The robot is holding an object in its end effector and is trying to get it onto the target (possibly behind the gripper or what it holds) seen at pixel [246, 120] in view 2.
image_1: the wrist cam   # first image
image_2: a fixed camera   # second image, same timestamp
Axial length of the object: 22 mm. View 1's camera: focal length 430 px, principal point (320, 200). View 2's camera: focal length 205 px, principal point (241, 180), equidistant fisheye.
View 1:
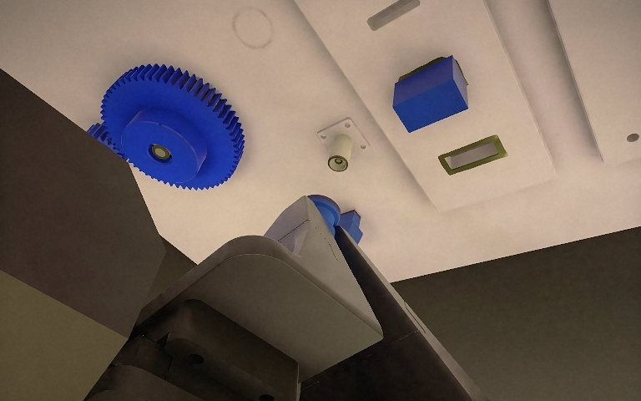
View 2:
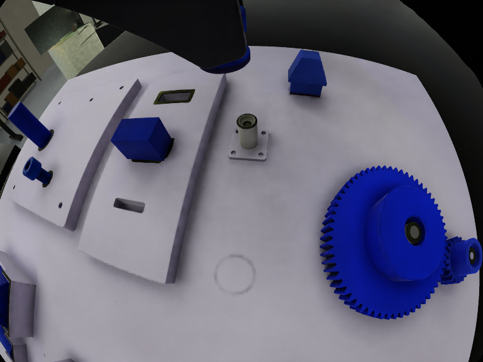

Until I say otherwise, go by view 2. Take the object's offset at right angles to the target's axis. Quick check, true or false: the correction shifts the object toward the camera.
False
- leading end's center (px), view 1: (320, 208)
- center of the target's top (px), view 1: (337, 164)
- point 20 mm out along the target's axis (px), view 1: (329, 199)
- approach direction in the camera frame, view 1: [0.18, -0.71, 0.69]
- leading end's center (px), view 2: (224, 60)
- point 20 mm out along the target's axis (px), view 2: (242, 80)
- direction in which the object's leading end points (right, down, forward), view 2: [0.08, 0.43, 0.90]
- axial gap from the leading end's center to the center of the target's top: 31.8 mm
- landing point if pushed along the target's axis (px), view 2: (236, 132)
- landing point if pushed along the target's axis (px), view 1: (334, 150)
